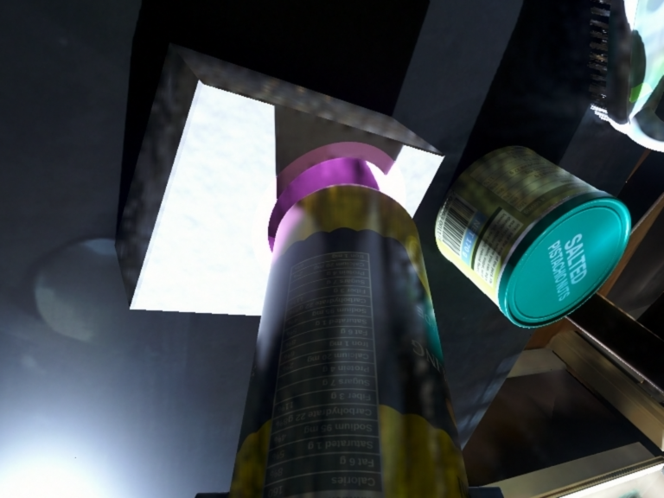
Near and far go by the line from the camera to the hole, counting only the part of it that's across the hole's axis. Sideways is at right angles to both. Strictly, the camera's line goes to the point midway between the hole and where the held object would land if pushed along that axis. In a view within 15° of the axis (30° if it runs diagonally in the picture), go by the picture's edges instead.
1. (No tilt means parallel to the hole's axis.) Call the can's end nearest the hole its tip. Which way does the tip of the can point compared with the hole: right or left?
Right

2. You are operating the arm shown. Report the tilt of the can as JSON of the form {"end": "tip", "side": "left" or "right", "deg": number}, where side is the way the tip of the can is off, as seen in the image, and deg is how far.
{"end": "tip", "side": "right", "deg": 21.3}

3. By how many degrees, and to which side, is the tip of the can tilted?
21.3° to the right

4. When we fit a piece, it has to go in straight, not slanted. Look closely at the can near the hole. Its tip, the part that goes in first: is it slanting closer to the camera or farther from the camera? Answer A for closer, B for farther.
B

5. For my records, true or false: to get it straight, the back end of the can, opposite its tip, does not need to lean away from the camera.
False

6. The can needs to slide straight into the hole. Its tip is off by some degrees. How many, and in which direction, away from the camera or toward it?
15.1 degrees, away from the camera.
